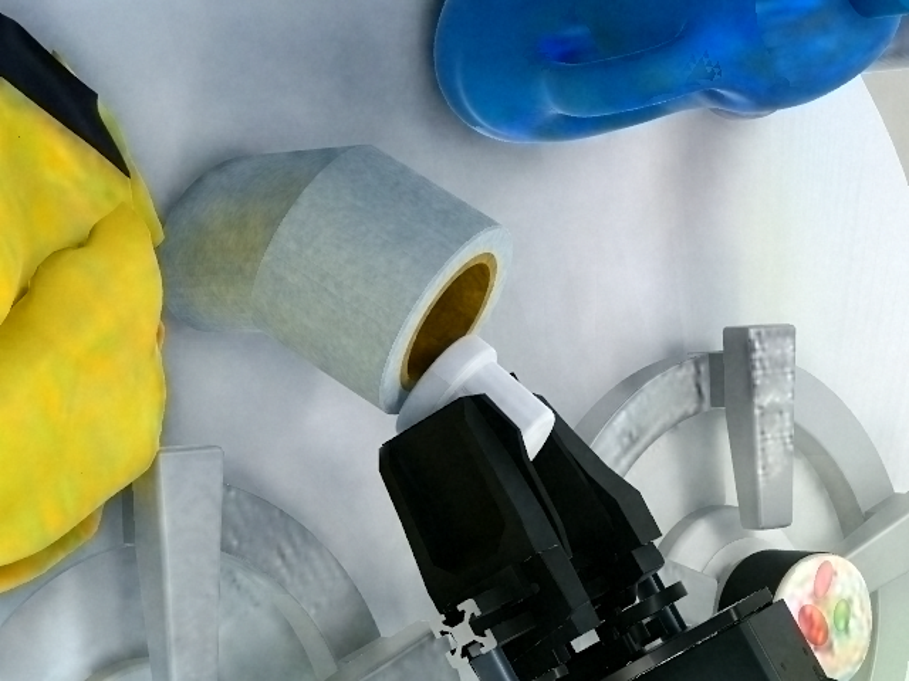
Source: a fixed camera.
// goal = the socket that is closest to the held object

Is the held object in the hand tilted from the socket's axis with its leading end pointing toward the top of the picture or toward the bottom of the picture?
up
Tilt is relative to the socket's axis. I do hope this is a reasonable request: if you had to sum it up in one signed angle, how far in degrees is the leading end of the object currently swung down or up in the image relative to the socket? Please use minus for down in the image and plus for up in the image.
+5°
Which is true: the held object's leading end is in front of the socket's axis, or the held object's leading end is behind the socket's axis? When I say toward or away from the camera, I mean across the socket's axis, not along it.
behind
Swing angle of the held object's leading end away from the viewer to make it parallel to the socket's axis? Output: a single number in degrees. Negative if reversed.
3
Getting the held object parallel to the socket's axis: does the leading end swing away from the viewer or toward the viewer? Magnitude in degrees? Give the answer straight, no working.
3° away
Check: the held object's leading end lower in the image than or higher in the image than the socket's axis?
lower
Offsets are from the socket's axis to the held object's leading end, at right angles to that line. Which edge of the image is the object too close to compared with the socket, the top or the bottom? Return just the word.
bottom
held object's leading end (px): x=435, y=383
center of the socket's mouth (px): x=448, y=322
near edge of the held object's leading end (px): x=421, y=375
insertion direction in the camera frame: [-0.80, -0.52, 0.30]
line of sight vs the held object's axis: 76°
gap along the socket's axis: 2 mm
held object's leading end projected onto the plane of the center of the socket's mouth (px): x=427, y=378
